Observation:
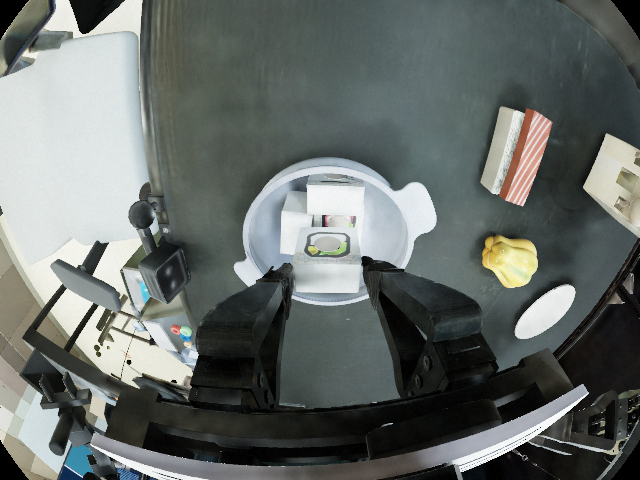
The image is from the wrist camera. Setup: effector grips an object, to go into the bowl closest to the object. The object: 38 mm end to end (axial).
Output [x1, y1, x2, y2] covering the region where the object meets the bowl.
[160, 40, 500, 380]
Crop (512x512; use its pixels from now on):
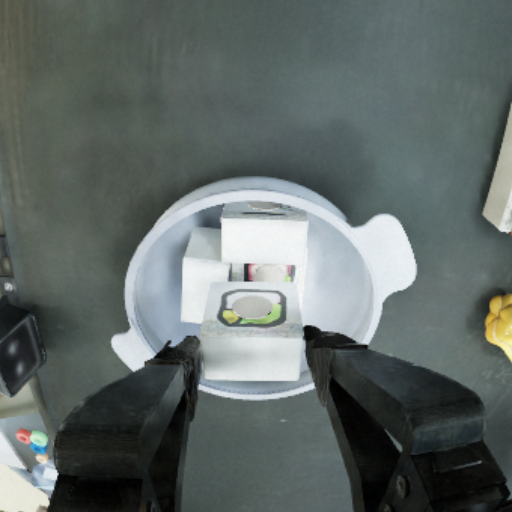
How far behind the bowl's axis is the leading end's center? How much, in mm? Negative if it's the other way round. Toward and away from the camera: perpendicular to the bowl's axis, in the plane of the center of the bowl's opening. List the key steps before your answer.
Leading end at (253, 302), bowl at (253, 314)
Gap along the axis ≈ 1.6 mm
Pushed straight in, it lands at (253, 300)
Its miss has a component of 14.3 px toward the viewer
Scale that way ≈ 1.8 px/mm
Offset = 14.3 / 1.8 = 7.9 mm
So: -7.9
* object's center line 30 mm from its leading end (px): (252, 346)
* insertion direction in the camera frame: [0.04, -0.57, 0.82]
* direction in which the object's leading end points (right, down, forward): [0.04, -0.56, 0.83]
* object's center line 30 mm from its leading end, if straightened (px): (252, 347)
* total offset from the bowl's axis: 7.9 mm
